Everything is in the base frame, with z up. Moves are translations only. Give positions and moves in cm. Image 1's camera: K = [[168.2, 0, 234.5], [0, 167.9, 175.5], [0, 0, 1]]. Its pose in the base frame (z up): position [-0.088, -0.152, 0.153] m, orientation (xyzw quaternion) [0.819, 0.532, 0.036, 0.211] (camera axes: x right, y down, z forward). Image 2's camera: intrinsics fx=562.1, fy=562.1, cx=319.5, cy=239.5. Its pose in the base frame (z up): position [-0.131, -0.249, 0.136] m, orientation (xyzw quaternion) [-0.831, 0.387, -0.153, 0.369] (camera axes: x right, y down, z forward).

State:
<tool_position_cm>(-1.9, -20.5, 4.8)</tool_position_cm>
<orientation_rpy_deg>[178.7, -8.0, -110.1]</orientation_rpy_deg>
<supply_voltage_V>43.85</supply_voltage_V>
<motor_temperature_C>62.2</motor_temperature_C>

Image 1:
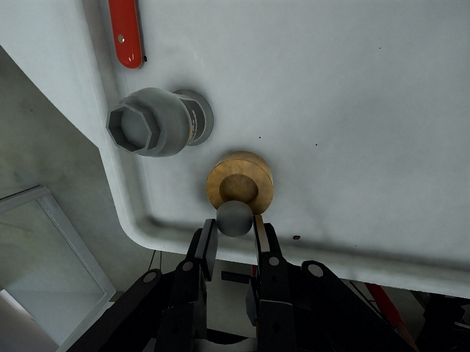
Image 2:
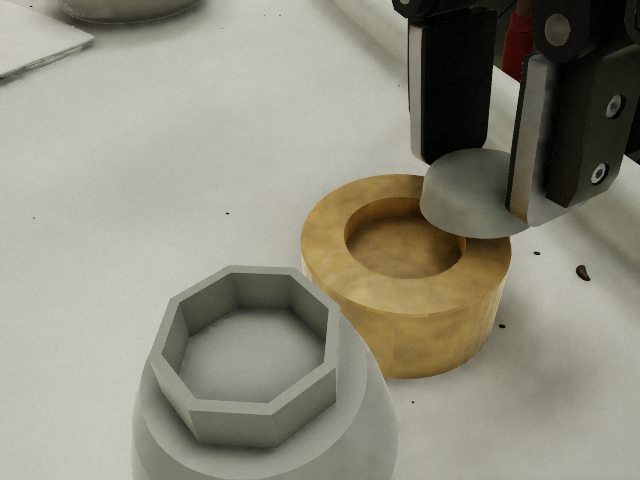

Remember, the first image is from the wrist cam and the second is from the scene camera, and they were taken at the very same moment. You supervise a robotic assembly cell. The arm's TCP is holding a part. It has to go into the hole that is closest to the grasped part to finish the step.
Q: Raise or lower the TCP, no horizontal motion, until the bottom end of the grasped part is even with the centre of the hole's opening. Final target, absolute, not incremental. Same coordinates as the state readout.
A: (-1.9, -20.5, 4.3)
